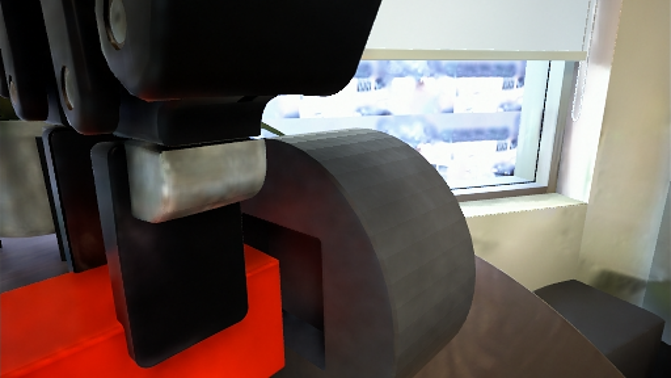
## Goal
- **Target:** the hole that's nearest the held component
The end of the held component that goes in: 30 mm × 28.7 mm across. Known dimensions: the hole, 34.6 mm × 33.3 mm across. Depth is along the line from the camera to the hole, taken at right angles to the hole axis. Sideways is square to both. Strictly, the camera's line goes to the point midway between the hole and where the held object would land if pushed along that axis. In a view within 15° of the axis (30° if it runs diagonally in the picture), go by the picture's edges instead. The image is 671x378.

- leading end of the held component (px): (248, 293)
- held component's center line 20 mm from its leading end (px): (171, 327)
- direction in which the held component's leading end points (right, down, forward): [0.70, -0.20, 0.69]
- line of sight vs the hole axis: 58°
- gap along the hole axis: 4.6 mm
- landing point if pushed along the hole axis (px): (262, 286)
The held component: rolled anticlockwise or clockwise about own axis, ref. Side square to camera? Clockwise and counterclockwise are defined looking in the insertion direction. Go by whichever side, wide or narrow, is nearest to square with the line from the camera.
clockwise
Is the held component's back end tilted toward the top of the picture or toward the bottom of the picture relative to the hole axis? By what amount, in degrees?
0°
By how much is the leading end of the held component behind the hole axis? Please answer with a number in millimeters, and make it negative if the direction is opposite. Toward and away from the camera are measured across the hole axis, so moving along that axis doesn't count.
6.4
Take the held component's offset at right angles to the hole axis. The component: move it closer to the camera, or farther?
Closer
